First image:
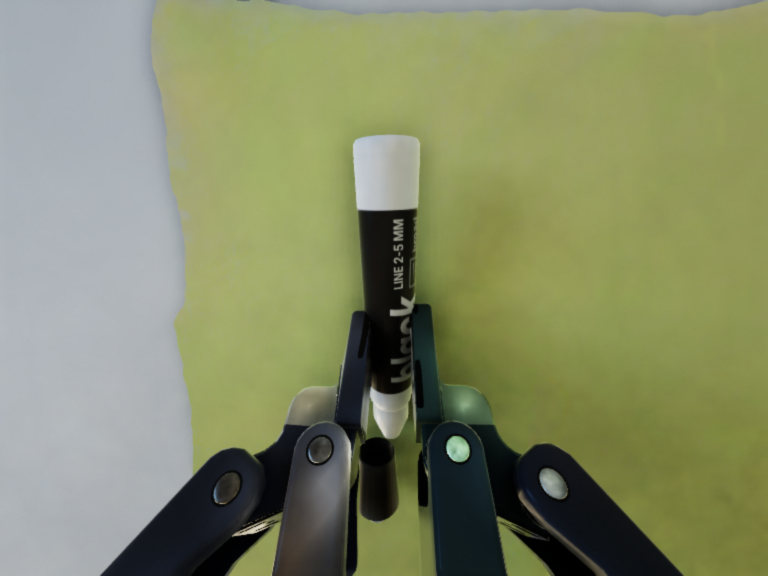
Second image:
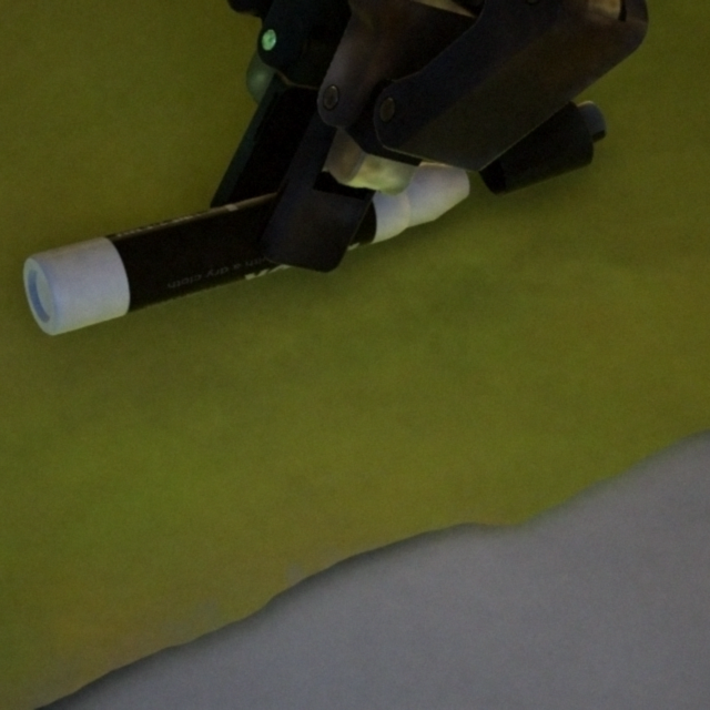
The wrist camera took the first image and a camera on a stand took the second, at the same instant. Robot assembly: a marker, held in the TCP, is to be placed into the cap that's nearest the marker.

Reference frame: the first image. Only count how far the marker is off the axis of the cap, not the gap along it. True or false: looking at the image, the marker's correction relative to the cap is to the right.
False
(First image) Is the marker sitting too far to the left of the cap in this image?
No
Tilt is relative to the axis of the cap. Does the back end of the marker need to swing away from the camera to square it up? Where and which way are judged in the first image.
Yes
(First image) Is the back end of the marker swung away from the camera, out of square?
No
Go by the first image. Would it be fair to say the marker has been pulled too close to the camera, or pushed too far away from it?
pushed
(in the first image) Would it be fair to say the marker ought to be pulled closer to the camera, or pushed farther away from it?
pulled
